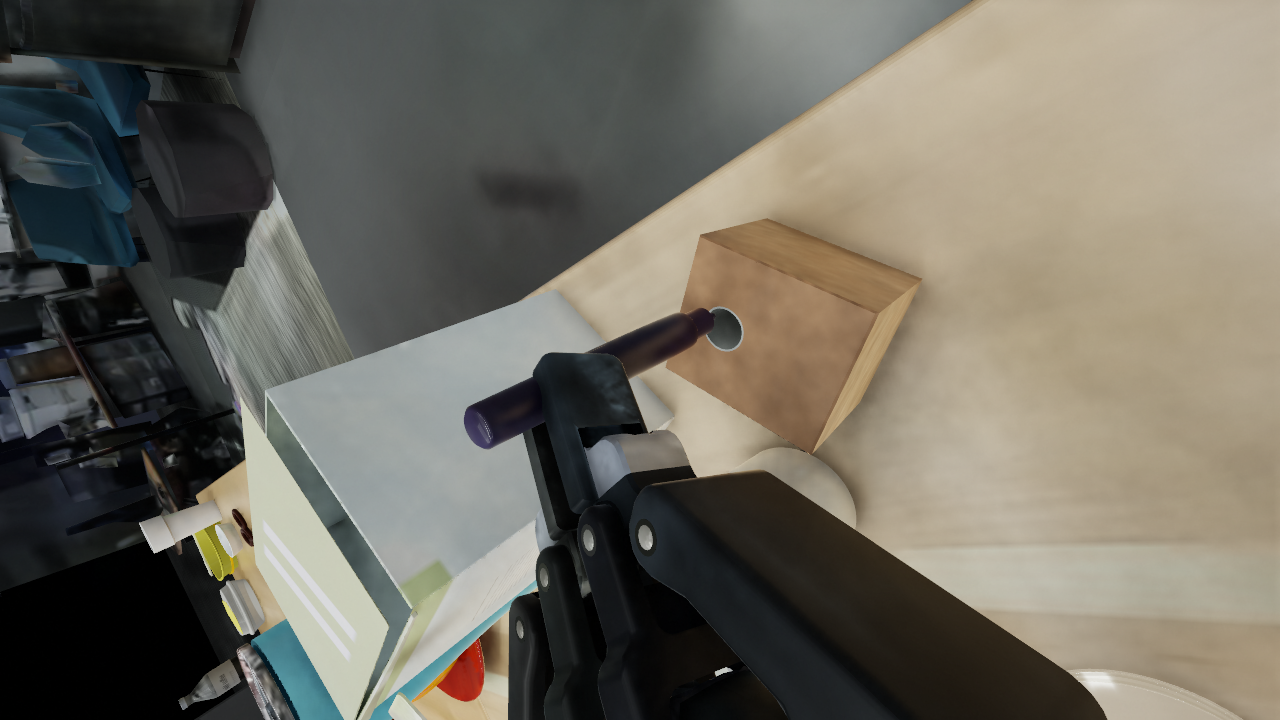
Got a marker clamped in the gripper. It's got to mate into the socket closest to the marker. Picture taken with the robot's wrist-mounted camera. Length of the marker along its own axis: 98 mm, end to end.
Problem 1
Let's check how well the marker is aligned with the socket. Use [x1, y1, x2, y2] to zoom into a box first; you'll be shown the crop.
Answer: [610, 250, 750, 390]
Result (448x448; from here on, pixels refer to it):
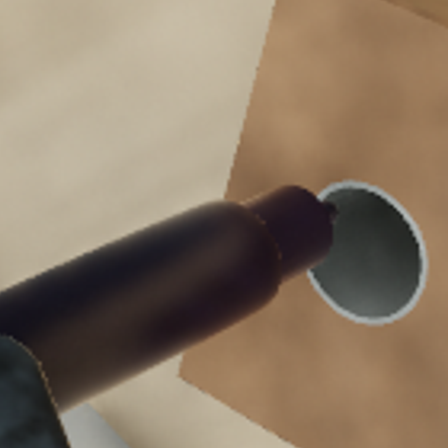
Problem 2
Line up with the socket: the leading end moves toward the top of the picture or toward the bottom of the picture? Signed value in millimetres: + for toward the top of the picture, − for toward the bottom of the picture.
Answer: -5.7
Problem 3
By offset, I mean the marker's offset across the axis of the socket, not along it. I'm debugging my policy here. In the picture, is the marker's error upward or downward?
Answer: Upward
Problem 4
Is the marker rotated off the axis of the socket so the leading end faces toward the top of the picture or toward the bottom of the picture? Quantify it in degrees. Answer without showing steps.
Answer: 1° up
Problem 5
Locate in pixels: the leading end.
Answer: [332, 209]
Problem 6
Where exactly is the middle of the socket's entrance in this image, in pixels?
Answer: [361, 253]
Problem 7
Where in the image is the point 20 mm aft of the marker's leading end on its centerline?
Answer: [228, 260]
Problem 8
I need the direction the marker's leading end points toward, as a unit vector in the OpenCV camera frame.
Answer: [0.62, -0.31, 0.72]
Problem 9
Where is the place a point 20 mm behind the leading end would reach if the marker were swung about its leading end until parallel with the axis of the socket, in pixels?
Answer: [226, 258]
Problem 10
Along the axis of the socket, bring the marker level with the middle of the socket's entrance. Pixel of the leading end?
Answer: [338, 206]
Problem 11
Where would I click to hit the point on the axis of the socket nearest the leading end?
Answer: [355, 256]
